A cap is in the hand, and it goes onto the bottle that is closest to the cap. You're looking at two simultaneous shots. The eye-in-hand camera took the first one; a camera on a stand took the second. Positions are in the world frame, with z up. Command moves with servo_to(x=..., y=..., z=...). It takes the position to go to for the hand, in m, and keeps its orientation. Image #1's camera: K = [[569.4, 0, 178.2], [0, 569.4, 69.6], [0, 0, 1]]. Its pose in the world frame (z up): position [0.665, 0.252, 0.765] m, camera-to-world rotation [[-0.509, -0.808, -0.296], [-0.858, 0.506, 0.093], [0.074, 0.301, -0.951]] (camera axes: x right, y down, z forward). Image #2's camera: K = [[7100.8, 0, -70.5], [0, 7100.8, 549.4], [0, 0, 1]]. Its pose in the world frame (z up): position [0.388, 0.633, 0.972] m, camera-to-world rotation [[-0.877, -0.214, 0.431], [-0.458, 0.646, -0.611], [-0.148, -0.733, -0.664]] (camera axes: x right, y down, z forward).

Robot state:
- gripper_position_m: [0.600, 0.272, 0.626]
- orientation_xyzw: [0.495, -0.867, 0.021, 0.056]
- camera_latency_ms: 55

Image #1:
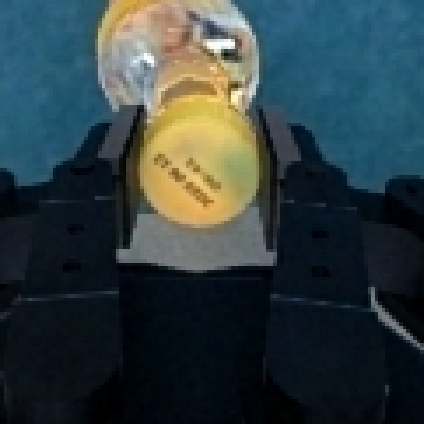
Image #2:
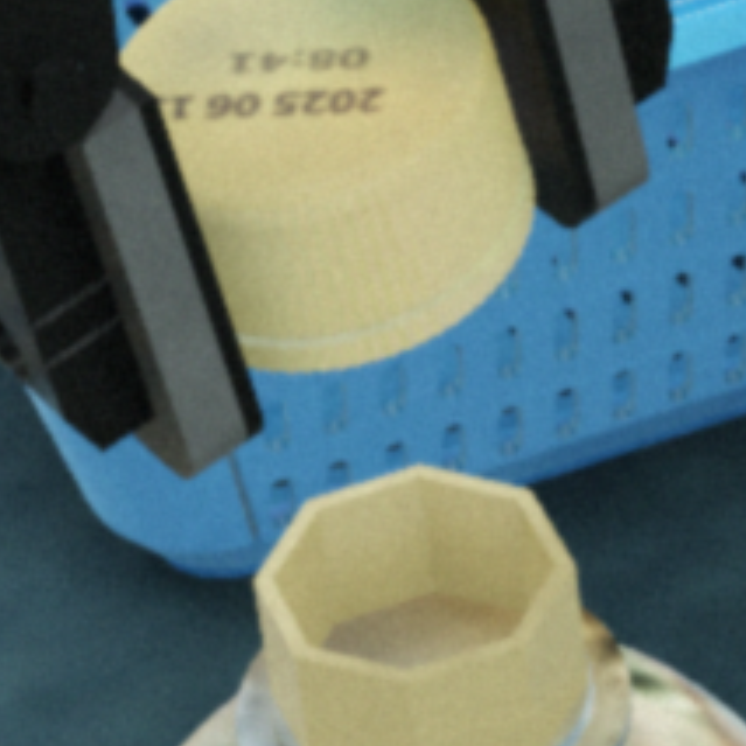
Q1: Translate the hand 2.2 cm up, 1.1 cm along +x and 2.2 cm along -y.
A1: servo_to(x=0.611, y=0.250, z=0.648)
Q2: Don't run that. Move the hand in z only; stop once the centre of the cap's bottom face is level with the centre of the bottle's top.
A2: servo_to(x=0.600, y=0.272, z=0.592)
